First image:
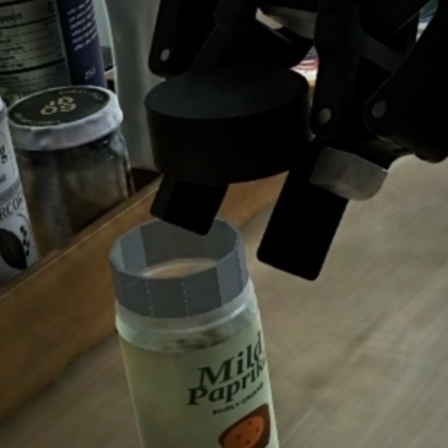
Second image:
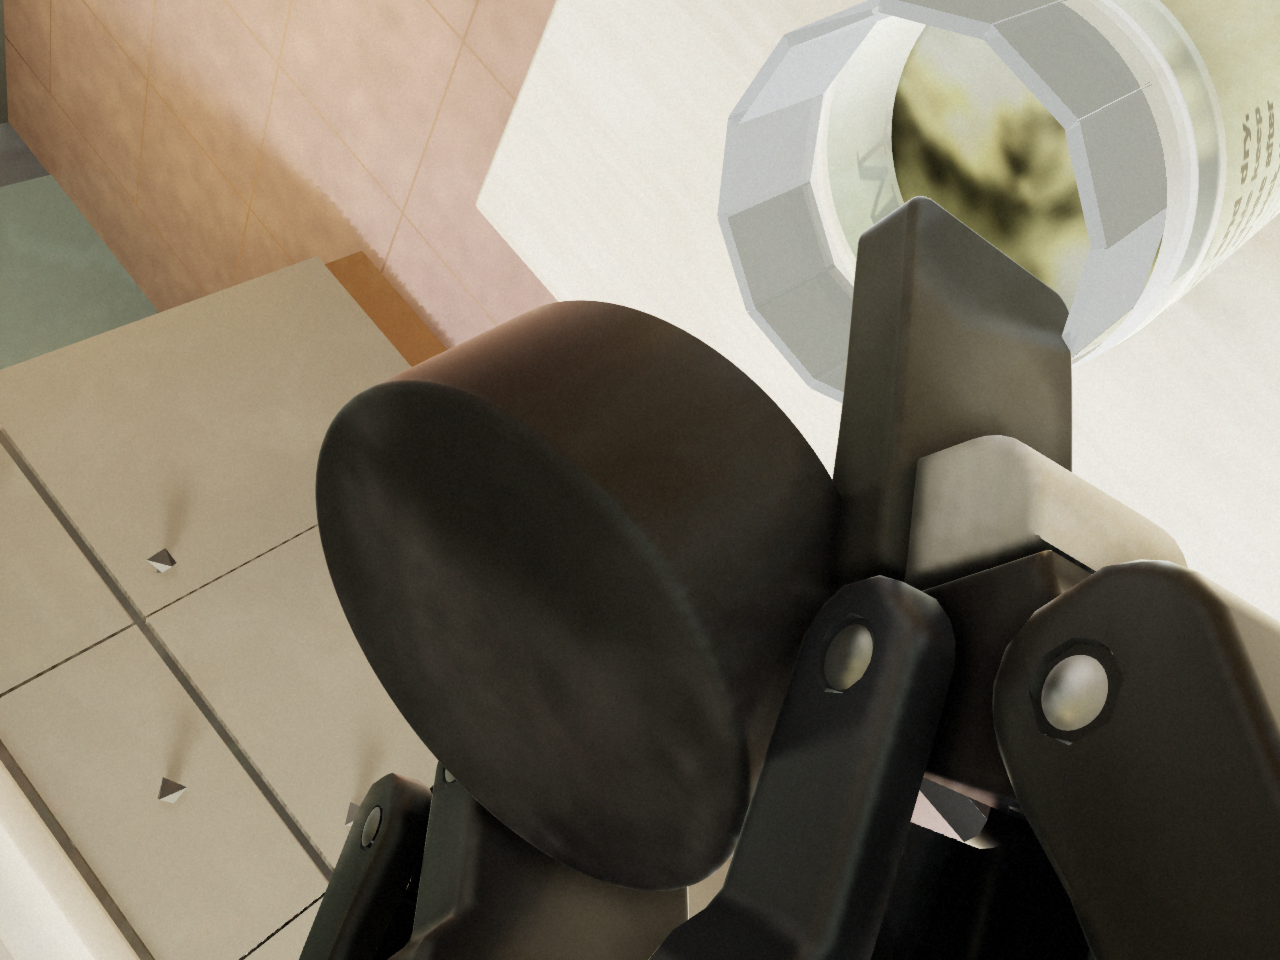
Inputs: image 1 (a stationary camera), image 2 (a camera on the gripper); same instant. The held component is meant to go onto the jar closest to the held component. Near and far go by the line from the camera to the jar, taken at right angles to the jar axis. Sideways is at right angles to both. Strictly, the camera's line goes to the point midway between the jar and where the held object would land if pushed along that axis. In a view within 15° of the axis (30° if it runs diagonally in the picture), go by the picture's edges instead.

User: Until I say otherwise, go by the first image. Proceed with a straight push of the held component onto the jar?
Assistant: No. Shift the held component 22.0 mm left and 6.4 mm farther from the camera. Then push it straight on.
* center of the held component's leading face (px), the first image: (233, 152)
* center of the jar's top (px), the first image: (175, 244)
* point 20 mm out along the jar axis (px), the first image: (166, 188)
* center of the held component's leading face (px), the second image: (650, 543)
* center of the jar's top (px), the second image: (887, 232)
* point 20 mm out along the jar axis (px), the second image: (768, 295)
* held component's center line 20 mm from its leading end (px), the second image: (499, 657)
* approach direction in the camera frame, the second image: [0.66, -0.41, 0.63]
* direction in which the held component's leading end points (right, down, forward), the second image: [0.63, -0.44, 0.64]
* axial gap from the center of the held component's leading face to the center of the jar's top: 31.4 mm
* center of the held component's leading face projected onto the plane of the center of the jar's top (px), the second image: (834, 417)
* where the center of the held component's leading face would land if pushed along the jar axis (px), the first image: (246, 244)

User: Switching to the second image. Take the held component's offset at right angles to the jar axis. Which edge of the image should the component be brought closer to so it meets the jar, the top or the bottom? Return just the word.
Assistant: top

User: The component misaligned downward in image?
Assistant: Yes
